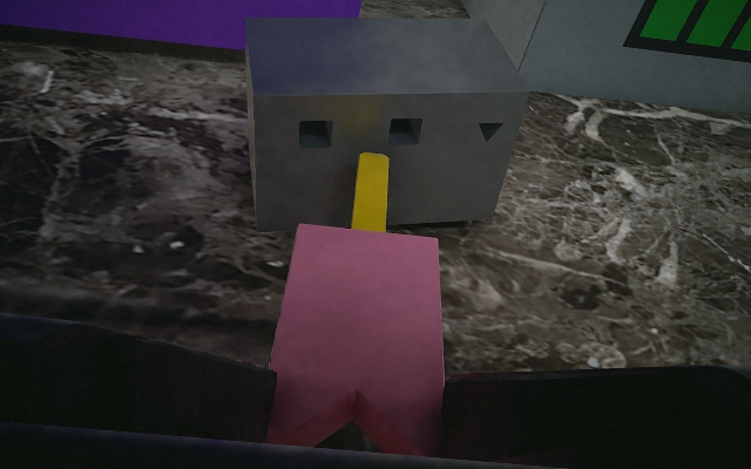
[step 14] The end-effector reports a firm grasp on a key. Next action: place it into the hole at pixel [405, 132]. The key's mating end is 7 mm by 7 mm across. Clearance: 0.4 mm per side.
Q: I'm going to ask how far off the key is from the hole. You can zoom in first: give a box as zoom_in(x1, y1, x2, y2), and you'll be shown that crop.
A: zoom_in(280, 110, 450, 280)
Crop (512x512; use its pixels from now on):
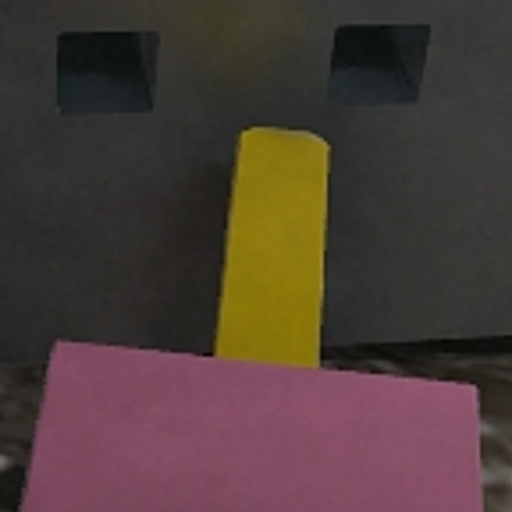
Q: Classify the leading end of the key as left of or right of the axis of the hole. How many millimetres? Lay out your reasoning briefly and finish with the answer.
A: Leading end at x=280, y=153, hole at x=377, y=65
Gap along the axis ≈ 5.9 mm
Pushed straight in, it lands at x=267, y=108
Its miss has a component of 118.5 px left
Scale that way ≈ 12.48 px/mm
Offset = 118.5 / 12.48 = 9.5 mm
Answer: 9.5 mm left
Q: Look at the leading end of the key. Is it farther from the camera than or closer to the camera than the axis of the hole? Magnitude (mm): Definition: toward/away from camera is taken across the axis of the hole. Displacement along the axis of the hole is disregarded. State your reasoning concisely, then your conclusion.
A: Leading end at x=280, y=153, hole at x=377, y=65
Gap along the axis ≈ 5.9 mm
Pushed straight in, it lands at x=267, y=108
Its miss has a component of 4.7 px farther from the camera
Scale that way ≈ 9.78 px/mm
Offset = 4.7 / 9.78 = 0.5 mm
Answer: 0.5 mm farther
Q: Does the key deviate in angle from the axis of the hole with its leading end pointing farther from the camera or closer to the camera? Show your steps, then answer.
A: Leading end at x=280, y=153
30 mm back along its center line: x=261, y=395
If it were straight, that would be at x=361, y=422
The difference has a component of 47.0 px closer to the camera
At about 10.06 px/mm, that's 47.0 / 10.06 = 4.7 mm
Its tail end leans asin(4.7 / 30) = 9° that way, so its leading end points farther from the camera
Answer: farther
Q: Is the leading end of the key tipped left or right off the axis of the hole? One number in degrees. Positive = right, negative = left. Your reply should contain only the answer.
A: +11
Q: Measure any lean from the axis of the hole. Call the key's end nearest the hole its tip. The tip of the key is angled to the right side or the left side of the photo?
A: It is angled to the right side.
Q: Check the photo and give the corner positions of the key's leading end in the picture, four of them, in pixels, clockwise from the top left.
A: x=247, y=118, x=321, y=126, x=313, y=187, x=240, y=179
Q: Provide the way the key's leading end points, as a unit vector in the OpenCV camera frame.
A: [0.04, -0.63, 0.78]
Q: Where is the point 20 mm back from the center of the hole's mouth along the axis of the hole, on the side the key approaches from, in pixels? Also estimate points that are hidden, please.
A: x=437, y=224
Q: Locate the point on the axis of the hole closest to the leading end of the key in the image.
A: x=394, y=109
